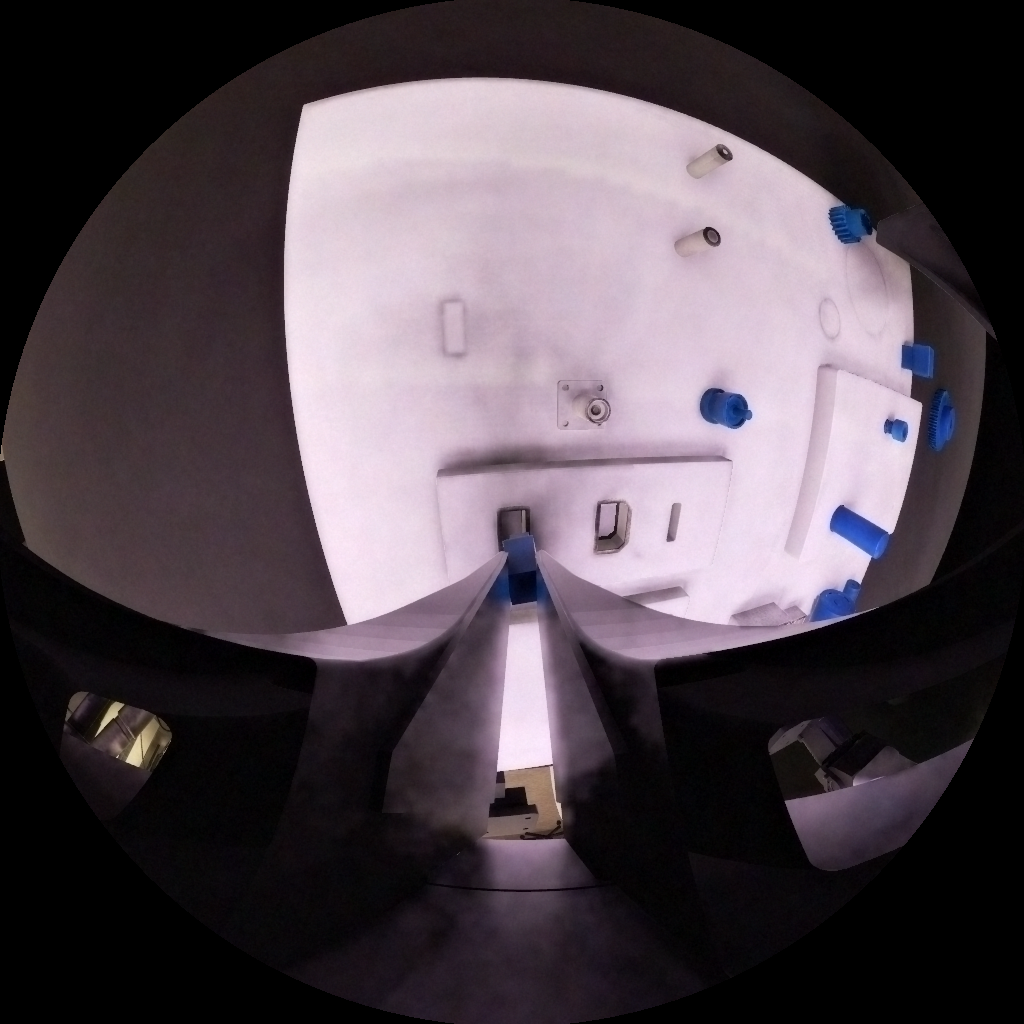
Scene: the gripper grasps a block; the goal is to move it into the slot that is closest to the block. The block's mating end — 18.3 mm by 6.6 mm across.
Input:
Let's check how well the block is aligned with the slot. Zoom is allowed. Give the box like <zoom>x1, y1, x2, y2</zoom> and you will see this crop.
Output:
<zoom>410, 480, 600, 670</zoom>
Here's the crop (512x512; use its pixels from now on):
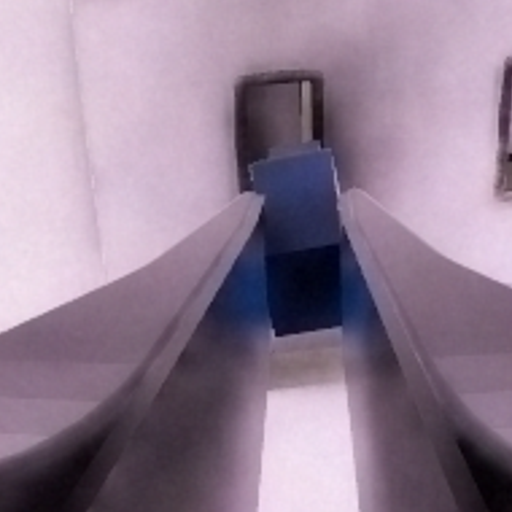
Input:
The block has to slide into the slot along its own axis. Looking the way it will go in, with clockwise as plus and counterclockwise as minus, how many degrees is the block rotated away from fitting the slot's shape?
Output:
-9°
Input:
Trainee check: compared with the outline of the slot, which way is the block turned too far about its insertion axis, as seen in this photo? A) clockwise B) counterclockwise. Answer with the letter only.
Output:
B
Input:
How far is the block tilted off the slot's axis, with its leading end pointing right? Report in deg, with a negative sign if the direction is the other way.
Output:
5
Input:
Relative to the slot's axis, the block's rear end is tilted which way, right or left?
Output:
left
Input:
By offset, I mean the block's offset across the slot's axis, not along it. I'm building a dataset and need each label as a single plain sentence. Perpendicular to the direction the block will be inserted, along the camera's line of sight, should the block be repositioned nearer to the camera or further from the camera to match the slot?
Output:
It should be repositioned nearer to the camera.
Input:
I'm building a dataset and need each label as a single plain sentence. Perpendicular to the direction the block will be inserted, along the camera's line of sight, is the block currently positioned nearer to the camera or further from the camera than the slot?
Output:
It is positioned further from the camera.
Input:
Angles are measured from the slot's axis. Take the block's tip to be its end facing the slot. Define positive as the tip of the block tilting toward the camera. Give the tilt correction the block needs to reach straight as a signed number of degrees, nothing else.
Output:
13
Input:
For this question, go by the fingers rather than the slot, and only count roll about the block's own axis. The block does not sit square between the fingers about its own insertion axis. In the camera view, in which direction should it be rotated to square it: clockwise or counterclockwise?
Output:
Clockwise
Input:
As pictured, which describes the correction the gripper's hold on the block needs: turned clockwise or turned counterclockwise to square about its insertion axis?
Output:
It needs to be turned clockwise.
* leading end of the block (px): [306, 209]
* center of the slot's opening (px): [281, 153]
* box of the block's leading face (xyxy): [268, 139, 343, 276]
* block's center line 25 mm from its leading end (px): [308, 287]
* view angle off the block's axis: 19°
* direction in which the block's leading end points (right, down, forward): [0.03, -0.21, 0.98]
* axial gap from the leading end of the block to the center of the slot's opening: 3.4 mm
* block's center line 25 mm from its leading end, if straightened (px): [342, 325]
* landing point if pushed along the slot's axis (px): [302, 196]
